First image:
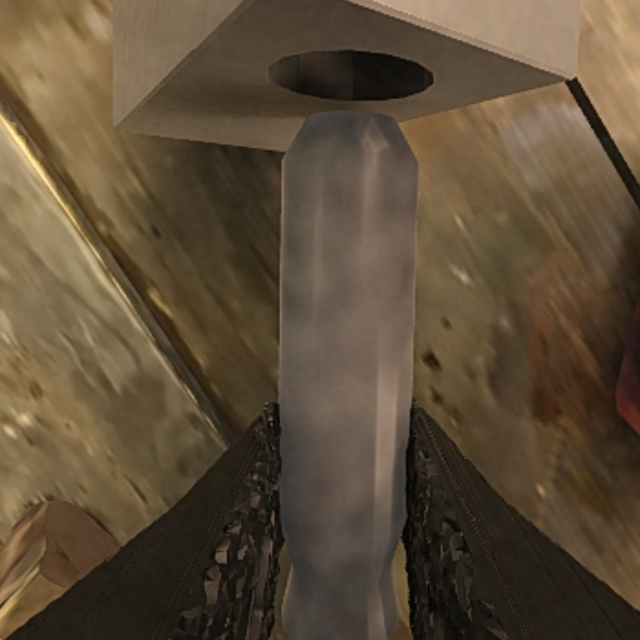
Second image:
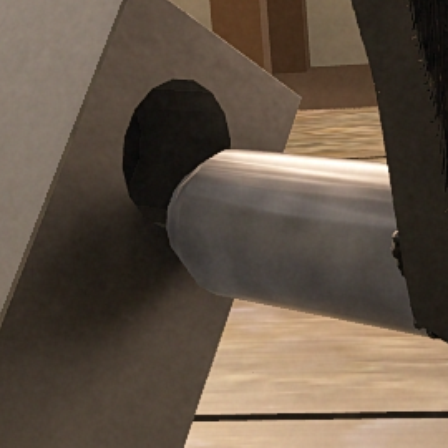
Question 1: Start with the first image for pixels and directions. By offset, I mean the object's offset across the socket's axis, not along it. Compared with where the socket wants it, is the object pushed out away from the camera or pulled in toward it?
Pushed out
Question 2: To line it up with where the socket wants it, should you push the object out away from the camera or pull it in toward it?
Pull in
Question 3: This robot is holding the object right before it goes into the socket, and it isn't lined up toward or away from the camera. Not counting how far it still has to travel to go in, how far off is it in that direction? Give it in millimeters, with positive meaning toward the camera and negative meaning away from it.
-10.5 mm
